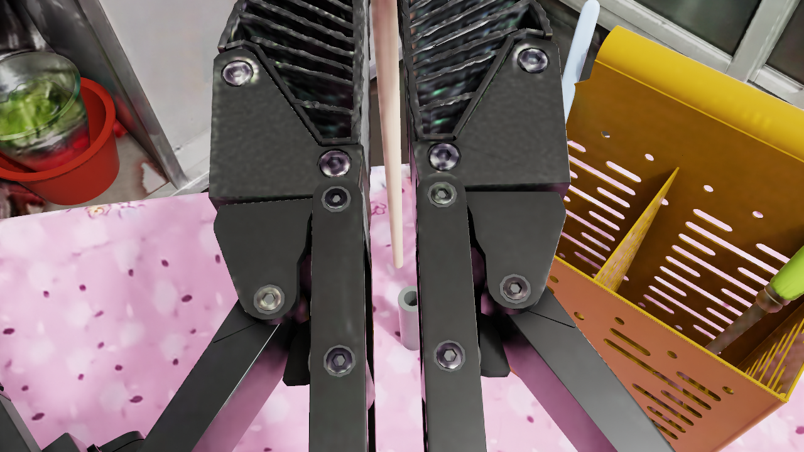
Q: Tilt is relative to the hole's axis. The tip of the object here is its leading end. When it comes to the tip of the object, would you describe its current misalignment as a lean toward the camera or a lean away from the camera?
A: Away

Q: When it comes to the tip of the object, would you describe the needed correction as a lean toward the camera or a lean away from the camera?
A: Toward

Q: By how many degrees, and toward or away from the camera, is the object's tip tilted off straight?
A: 6 degrees, away from the camera.

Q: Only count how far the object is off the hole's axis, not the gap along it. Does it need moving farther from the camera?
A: Yes.

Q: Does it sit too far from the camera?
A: No.

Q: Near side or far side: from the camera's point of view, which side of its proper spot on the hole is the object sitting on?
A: Near side

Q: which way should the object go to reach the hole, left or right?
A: right

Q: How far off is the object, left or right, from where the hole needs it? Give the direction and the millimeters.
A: 6 mm left
